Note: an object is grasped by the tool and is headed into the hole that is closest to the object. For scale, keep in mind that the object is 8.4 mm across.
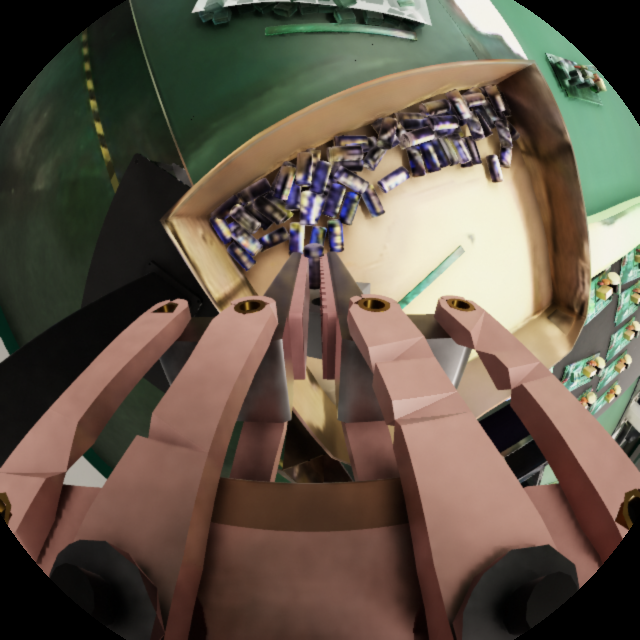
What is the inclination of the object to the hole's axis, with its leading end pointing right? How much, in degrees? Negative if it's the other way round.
-1.6

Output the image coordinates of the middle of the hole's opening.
(325, 301)

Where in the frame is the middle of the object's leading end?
(314, 286)

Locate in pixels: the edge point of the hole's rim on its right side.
(338, 300)

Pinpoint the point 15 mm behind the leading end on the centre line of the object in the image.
(313, 253)

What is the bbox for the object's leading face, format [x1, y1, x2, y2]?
[305, 281, 324, 290]

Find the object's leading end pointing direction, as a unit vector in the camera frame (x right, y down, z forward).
[0.02, 0.83, 0.56]

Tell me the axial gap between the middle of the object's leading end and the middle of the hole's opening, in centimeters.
0.71 cm

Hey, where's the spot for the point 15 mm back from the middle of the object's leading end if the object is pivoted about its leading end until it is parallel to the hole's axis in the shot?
(312, 251)
